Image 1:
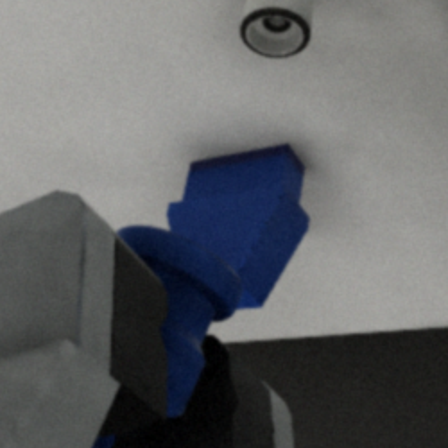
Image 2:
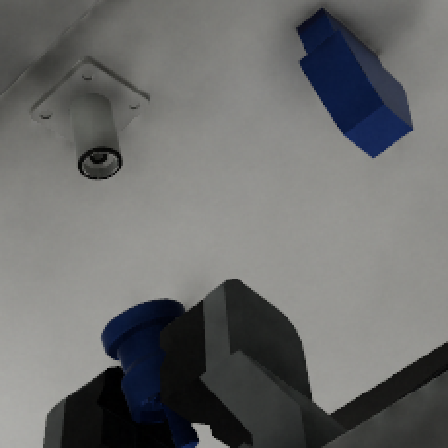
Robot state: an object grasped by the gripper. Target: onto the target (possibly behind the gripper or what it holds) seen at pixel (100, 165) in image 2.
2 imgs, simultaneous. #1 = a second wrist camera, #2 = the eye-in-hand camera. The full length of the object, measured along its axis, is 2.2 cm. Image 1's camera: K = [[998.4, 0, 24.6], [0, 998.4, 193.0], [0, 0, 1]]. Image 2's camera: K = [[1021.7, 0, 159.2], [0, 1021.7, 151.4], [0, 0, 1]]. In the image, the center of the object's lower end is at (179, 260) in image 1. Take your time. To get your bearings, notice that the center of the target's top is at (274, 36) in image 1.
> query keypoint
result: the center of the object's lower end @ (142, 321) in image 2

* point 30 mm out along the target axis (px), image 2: (123, 293)
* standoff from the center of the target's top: 33 mm
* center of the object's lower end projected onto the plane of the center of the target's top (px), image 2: (115, 182)
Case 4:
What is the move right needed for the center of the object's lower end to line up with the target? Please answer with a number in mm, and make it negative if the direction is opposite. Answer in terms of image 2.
-2
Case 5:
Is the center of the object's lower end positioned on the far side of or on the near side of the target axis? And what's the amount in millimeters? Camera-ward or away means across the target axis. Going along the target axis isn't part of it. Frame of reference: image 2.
far side, 5 mm
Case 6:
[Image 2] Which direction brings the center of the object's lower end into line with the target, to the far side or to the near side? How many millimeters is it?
near side, 5 mm
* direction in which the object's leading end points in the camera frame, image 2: [-0.35, -0.77, 0.53]
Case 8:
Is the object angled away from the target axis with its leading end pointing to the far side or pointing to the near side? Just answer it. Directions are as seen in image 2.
near side
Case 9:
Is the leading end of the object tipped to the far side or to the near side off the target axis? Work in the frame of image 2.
near side
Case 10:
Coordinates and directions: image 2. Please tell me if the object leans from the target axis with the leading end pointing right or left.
left
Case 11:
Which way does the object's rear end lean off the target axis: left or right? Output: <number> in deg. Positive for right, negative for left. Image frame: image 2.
+10
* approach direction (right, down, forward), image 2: [-0.17, -0.69, 0.70]
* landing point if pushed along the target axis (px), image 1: (228, 38)
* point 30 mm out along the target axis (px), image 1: (235, 242)
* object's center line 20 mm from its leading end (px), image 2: (185, 431)
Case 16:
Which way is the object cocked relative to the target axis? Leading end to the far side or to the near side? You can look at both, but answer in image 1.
near side
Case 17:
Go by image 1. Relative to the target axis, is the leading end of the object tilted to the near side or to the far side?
near side
